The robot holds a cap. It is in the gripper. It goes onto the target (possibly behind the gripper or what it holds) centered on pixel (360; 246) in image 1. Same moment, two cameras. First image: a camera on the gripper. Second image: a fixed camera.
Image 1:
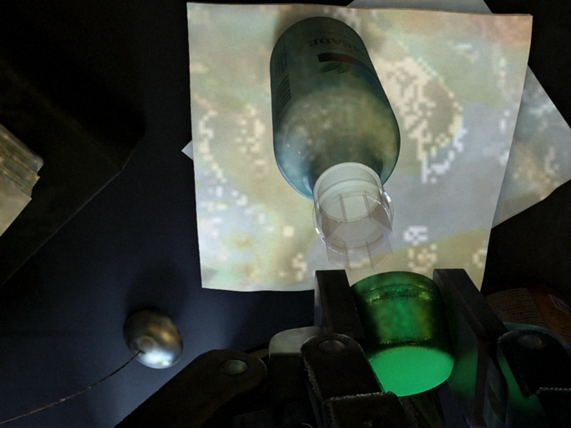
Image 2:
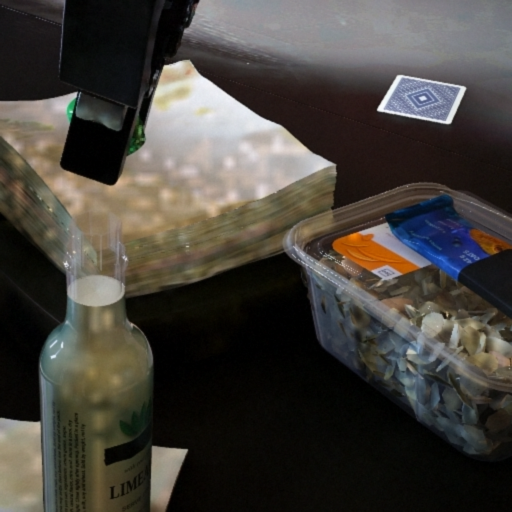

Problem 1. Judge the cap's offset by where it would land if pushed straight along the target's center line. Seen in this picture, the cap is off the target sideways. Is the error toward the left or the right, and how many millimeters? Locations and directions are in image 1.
Toward the right, 4.0 mm
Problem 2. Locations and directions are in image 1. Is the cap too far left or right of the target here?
right
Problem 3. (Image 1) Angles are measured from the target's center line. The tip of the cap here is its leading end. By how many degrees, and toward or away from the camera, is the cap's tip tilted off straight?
16 degrees, toward the camera.
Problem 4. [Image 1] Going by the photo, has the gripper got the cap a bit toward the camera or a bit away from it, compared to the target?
A bit toward the camera, 6.7 mm.
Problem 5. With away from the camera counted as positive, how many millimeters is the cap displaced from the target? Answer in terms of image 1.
-6.7 mm
